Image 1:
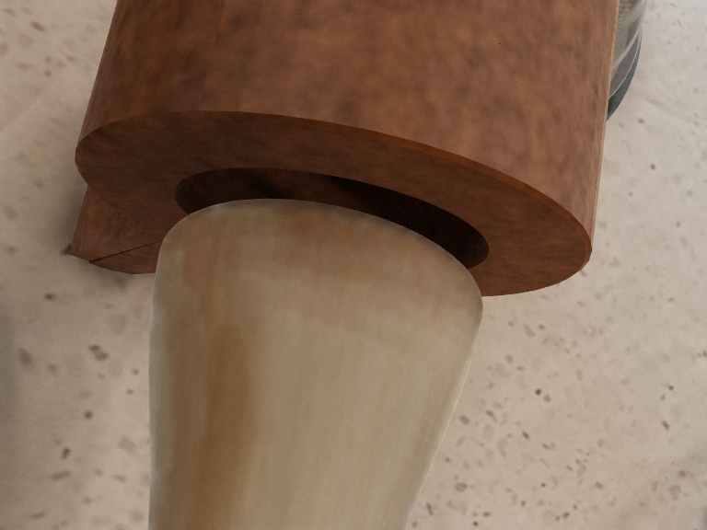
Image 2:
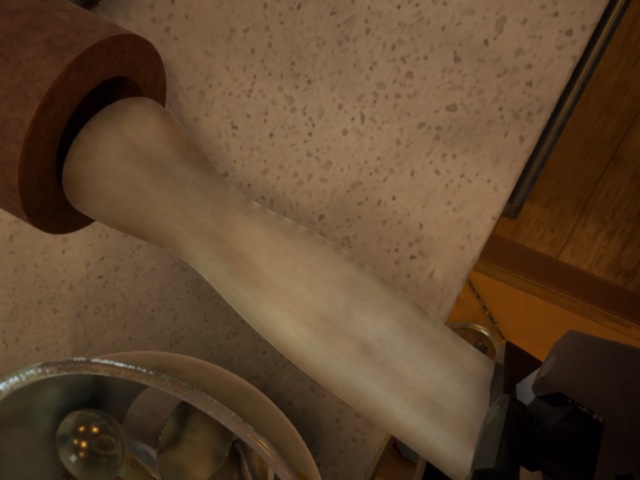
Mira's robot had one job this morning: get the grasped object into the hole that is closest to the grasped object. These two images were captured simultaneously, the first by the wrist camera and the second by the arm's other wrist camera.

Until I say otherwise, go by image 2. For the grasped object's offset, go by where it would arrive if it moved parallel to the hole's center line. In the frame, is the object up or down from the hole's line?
It's down from the line in the frame.

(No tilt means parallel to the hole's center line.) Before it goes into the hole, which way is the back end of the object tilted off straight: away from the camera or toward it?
The back end is tilted 8° toward the camera.

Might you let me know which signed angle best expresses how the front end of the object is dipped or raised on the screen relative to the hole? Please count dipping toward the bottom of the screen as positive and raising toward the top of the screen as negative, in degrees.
-8°

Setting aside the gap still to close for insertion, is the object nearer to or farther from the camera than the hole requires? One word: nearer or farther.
nearer

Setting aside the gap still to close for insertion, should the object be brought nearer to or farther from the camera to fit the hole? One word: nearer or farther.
farther

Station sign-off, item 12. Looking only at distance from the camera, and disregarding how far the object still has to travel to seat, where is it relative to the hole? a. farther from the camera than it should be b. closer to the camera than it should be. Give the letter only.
b
